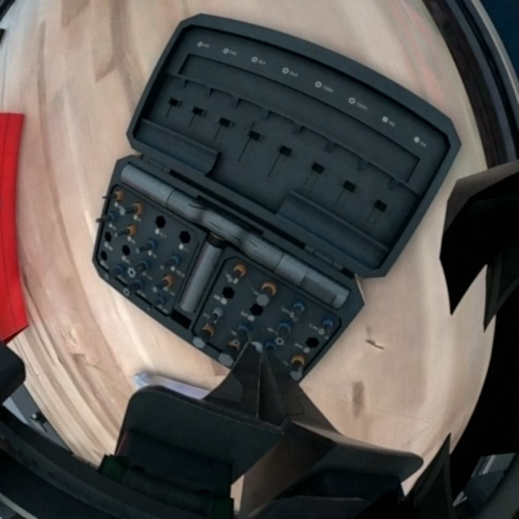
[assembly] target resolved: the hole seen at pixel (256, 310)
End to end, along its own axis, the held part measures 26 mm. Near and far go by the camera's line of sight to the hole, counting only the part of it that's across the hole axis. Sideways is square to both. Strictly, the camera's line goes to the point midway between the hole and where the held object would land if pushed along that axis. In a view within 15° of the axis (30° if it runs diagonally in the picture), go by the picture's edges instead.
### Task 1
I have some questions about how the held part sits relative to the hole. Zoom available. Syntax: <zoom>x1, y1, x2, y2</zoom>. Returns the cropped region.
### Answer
<zoom>230, 270, 330, 370</zoom>
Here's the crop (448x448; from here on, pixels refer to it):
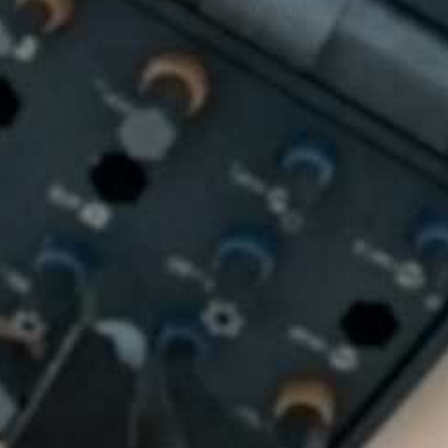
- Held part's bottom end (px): (116, 288)
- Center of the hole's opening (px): (118, 178)
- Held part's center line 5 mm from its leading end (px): (115, 317)
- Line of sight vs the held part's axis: 37°
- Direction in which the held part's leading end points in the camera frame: [0.01, -0.36, 0.93]
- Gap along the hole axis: 17.4 mm
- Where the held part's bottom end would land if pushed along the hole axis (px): (155, 215)
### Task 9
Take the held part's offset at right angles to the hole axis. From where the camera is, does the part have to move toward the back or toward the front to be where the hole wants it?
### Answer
front
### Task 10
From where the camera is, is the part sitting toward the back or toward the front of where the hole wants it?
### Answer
back
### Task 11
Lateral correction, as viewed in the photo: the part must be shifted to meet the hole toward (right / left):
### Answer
Left
